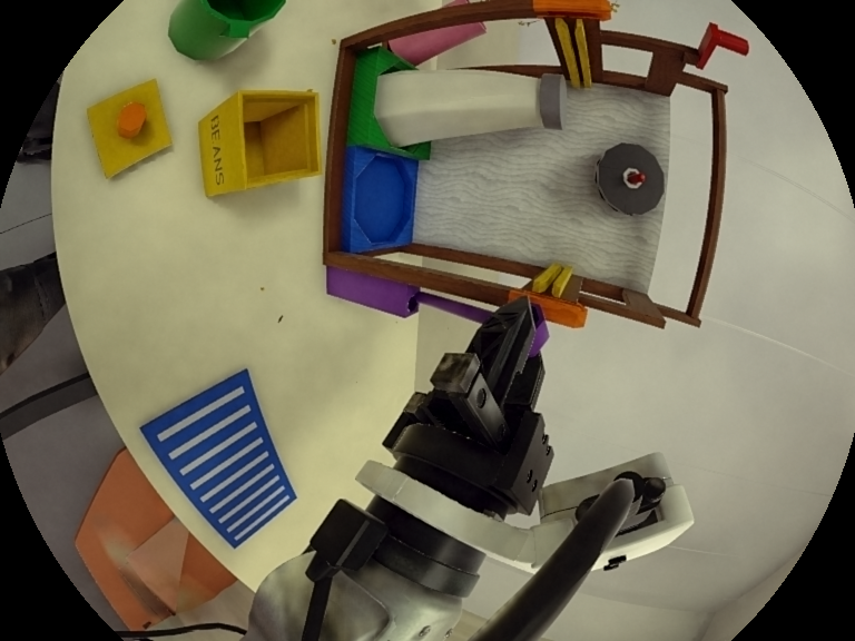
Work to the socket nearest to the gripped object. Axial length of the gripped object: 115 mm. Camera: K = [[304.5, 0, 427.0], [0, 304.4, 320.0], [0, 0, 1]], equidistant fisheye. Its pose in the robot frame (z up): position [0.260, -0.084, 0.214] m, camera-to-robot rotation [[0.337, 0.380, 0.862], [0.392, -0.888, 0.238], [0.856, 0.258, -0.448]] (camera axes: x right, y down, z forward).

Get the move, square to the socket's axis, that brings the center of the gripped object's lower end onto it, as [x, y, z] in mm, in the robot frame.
[3.8, -5.9, 0.0]
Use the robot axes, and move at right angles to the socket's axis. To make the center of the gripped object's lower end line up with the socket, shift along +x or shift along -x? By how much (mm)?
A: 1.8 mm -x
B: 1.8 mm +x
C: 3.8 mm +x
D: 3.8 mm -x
C
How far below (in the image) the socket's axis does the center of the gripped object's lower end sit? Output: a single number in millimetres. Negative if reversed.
-6.8
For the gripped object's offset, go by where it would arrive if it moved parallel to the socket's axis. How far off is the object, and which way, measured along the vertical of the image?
6.8 mm toward the top
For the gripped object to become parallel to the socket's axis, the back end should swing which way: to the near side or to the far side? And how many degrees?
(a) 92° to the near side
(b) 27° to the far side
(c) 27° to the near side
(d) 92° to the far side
b
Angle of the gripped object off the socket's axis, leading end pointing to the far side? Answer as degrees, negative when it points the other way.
27
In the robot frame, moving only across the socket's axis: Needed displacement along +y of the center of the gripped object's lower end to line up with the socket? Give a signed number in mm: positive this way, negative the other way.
-5.9
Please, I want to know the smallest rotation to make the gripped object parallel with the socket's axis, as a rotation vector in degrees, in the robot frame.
[-10, 25, 0]
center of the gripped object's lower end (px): (418, 296)
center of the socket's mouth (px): (413, 303)
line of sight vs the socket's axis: 60°
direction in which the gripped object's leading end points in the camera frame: [-0.56, -0.23, 0.80]
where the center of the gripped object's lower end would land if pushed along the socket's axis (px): (414, 295)
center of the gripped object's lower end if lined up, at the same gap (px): (416, 304)
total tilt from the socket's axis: 27°
